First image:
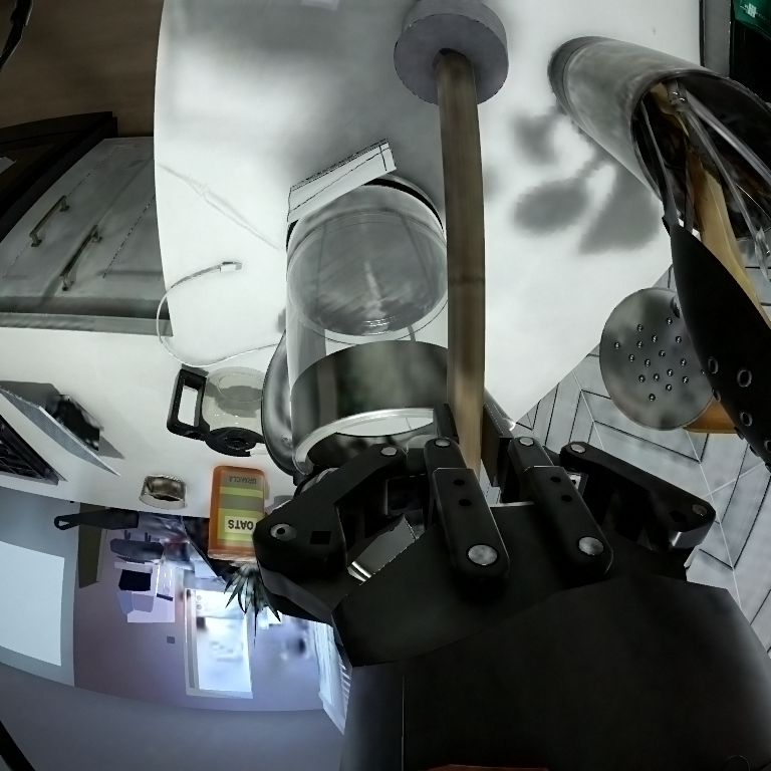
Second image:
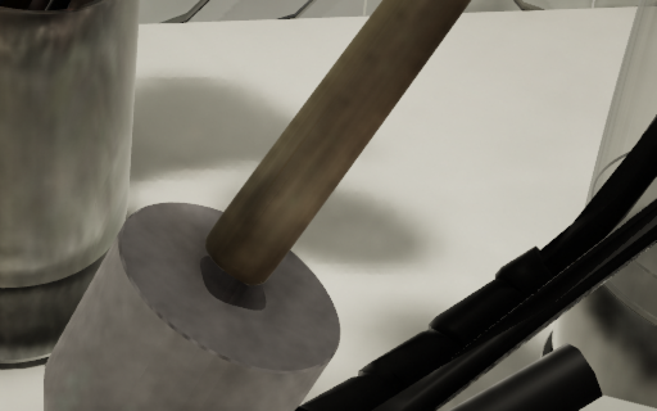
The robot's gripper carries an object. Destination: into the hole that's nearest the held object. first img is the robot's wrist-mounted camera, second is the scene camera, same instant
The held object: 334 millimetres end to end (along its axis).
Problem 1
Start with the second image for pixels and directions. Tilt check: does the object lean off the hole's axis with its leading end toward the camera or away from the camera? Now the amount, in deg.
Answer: toward, 20°
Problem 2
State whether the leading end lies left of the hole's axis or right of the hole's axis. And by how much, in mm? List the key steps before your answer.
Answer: Leading end at (228, 268), hole at (233, 282)
Gap along the axis ≈ 3.3 mm
Pushed straight in, it lands at (223, 277)
Its miss has a component of 11.4 px left
Scale that way ≈ 3.64 px/mm
Offset = 11.4 / 3.64 = 3.1 mm
Answer: left, 3.1 mm
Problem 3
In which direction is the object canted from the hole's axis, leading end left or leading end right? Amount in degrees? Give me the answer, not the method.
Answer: left, 5°
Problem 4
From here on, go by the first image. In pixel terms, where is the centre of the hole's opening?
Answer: (450, 63)
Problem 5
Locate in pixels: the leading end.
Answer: (454, 62)
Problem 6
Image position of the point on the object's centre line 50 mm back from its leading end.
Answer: (458, 123)
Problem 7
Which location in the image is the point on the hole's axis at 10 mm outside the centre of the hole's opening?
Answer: (449, 69)
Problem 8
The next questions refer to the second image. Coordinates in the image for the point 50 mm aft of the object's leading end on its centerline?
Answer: (337, 122)
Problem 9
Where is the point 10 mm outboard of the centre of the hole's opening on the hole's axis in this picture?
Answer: (249, 256)
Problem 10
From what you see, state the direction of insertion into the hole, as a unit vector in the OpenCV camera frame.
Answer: [-0.48, 0.75, 0.46]
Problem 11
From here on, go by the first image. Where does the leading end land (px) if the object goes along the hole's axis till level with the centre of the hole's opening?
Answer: (454, 60)
